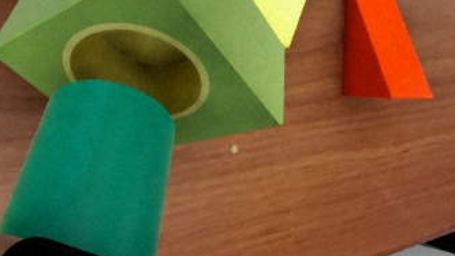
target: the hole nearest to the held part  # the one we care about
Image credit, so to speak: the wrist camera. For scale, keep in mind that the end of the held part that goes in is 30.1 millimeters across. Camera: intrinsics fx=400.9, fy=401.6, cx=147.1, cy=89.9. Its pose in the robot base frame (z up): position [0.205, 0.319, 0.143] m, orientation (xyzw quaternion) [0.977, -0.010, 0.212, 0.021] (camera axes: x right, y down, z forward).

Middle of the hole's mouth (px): [134, 78]
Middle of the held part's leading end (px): [111, 119]
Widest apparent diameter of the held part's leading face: 129 px
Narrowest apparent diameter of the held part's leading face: 68 px
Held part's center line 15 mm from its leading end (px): [95, 178]
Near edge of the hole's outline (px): [149, 34]
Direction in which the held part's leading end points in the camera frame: [0.18, -0.78, 0.60]
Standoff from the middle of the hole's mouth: 7.8 mm
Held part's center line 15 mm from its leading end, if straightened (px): [92, 178]
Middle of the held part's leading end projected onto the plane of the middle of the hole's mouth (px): [120, 92]

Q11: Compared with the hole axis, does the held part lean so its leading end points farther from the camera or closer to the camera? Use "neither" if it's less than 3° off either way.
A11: neither

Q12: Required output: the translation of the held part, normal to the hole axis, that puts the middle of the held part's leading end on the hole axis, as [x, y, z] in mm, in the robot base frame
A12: [1.0, 3.4, 6.5]

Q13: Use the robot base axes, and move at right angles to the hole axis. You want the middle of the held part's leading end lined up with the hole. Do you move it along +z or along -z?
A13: +z

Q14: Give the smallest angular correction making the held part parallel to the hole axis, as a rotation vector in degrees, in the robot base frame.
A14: [1, -1, -1]

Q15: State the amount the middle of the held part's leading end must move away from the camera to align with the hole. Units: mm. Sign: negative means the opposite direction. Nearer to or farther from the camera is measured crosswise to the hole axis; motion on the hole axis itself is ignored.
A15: -7.1

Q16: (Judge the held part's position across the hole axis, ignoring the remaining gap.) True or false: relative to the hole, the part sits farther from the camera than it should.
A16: True

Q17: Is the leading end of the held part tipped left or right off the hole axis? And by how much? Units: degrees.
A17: 2° left

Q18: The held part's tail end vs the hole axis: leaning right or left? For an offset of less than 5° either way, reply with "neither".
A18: neither

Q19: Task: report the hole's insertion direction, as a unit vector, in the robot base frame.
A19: [0.46, 0.75, -0.47]
